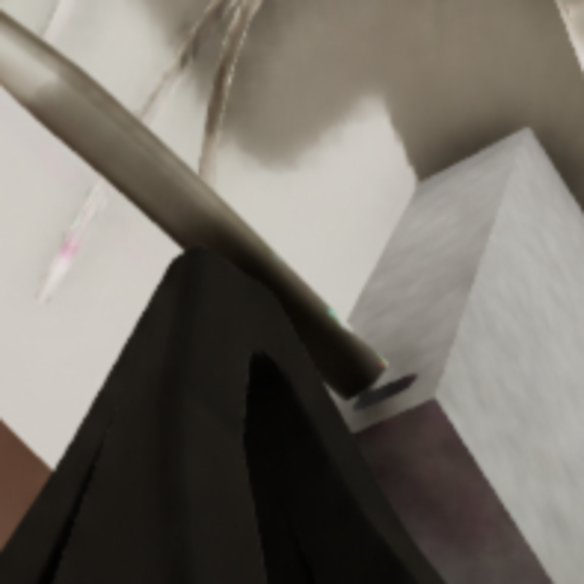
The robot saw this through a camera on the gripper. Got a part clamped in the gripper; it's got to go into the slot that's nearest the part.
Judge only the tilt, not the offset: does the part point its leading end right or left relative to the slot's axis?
right
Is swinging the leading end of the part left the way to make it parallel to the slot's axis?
yes
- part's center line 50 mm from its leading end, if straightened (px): (152, 44)
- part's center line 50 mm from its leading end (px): (70, 112)
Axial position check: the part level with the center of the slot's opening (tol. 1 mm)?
yes
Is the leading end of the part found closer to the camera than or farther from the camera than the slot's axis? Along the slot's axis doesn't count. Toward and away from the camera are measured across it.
farther
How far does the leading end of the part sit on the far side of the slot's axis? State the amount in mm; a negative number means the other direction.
4
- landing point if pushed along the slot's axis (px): (371, 387)
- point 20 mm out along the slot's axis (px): (295, 252)
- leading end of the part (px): (371, 386)
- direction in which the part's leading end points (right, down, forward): [0.73, 0.68, 0.05]
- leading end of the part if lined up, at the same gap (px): (384, 391)
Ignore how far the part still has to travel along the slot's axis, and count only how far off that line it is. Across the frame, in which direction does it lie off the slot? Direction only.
left
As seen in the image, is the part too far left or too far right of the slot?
Too far left
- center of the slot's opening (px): (384, 392)
